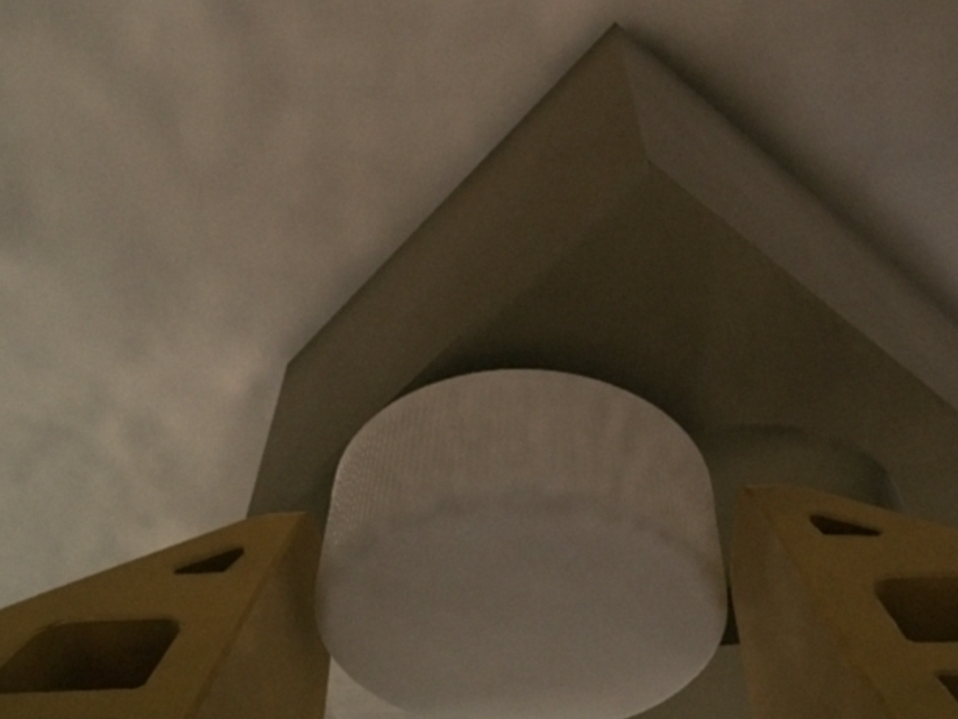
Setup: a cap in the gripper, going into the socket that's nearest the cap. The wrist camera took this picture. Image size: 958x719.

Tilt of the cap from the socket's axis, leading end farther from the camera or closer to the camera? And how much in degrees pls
1° closer
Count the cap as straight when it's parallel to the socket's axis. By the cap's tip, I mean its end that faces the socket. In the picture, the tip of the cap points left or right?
right
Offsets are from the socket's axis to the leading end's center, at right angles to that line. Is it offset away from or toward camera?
Toward
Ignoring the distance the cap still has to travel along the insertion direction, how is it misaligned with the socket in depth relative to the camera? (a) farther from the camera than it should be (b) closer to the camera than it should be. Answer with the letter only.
b
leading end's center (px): (523, 507)
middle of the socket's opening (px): (733, 545)
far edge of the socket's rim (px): (738, 644)
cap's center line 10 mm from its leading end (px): (521, 596)
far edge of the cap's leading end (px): (548, 617)
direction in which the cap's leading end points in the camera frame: [0.00, -0.60, 0.80]
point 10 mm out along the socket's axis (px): (752, 625)
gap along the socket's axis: 5.8 mm
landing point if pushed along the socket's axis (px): (522, 462)
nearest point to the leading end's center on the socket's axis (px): (744, 590)
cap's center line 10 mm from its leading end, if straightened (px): (524, 595)
